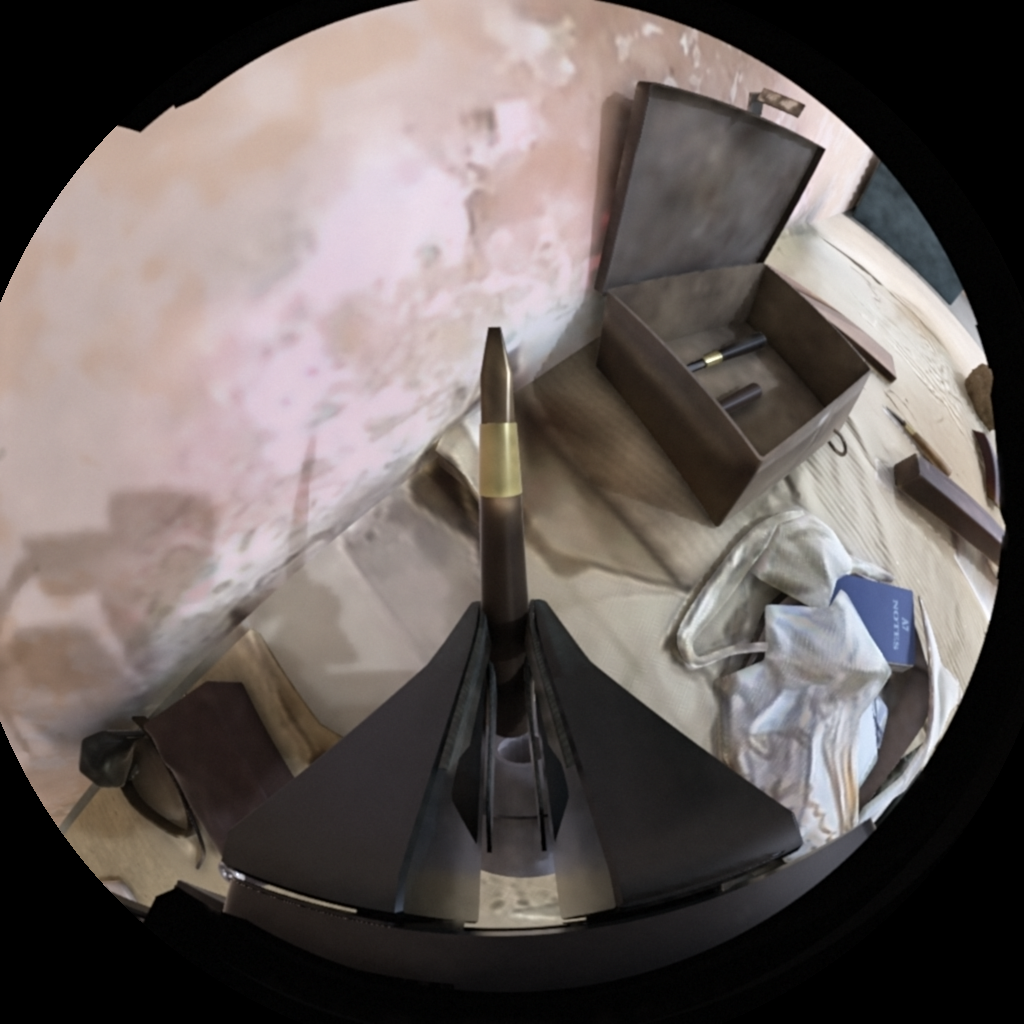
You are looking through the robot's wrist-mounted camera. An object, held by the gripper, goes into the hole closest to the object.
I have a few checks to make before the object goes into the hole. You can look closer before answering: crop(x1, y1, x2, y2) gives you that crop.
crop(370, 530, 670, 830)
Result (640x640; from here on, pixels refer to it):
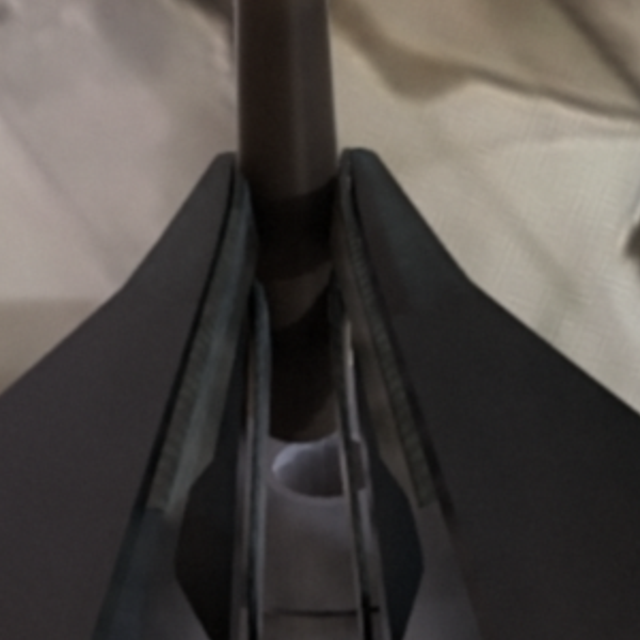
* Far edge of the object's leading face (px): (299, 380)
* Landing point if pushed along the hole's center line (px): (302, 457)
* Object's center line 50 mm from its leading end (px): (284, 102)
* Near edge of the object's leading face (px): (301, 450)
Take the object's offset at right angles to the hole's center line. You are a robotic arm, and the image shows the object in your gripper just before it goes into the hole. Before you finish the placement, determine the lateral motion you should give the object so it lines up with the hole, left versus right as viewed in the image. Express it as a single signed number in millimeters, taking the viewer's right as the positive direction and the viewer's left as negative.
+3.5 mm
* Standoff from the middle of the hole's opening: 8.3 mm
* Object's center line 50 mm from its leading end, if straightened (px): (286, 74)
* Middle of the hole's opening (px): (326, 465)
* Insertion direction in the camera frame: [0.03, 1.00, 0.05]
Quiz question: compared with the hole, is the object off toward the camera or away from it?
Away from it
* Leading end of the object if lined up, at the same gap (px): (325, 421)
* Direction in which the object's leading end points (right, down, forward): [0.03, 0.96, 0.26]
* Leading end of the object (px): (300, 413)
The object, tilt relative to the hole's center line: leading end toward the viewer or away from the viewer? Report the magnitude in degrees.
Away, 12°
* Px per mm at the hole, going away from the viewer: 4.1
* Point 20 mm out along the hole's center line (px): (323, 352)
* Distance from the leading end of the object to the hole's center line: 4.1 mm
